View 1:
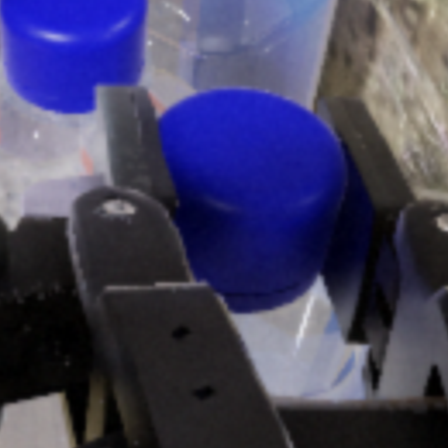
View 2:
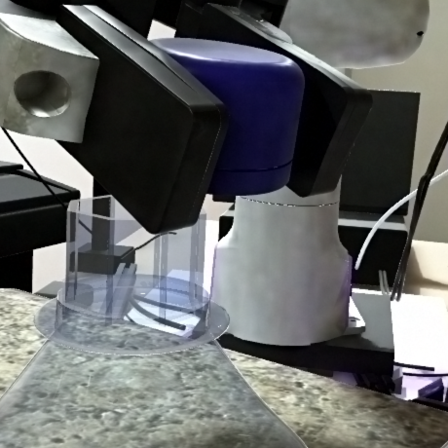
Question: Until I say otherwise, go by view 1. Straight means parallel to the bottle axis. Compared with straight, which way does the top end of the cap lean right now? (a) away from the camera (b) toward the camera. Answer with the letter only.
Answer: a
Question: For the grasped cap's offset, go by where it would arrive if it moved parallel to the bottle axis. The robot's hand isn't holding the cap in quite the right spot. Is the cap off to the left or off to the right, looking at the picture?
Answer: It's off to the left.
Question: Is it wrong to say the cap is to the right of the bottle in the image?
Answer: Yes
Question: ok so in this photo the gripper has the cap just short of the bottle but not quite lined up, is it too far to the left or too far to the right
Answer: too far to the left
